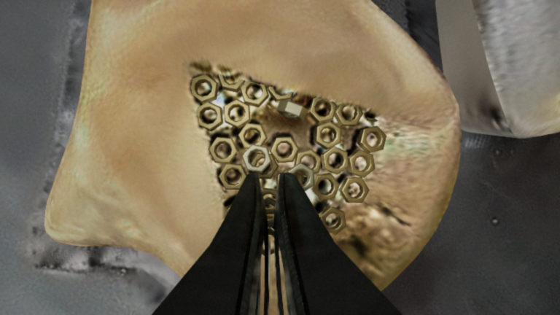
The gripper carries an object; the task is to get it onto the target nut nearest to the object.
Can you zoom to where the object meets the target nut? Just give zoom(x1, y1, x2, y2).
zoom(220, 160, 320, 260)
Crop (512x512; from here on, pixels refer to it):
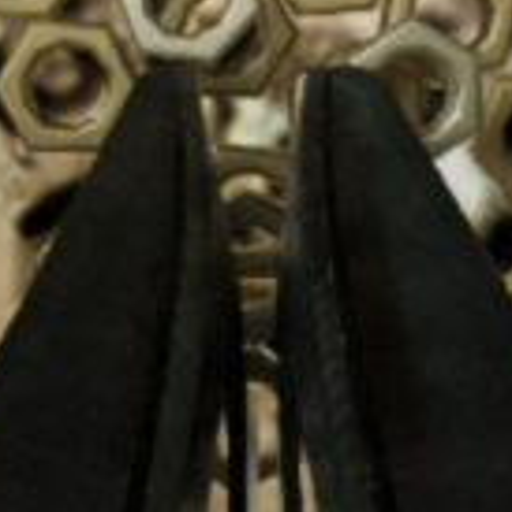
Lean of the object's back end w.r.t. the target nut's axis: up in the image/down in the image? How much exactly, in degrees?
Up, 0.2°
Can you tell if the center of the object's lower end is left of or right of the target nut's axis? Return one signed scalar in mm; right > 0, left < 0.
-0.1
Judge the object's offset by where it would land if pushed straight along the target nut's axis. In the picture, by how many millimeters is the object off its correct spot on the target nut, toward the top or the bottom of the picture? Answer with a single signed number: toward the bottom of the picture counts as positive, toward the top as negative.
+2.6 mm
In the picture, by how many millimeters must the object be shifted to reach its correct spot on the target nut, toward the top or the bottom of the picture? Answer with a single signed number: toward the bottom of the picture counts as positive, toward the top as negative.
-2.6 mm
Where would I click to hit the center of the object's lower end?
[249, 261]
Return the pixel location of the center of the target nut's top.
[250, 214]
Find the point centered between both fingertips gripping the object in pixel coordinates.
[244, 162]
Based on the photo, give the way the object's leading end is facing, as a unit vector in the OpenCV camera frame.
[-0.03, 0.03, 1.00]
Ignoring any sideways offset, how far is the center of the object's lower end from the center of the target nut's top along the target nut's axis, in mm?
Can't tell exactly from nearly end-on: roughly 0 to 10 mm. A look from the side would help.
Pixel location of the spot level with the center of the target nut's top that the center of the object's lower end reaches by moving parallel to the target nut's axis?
[248, 257]
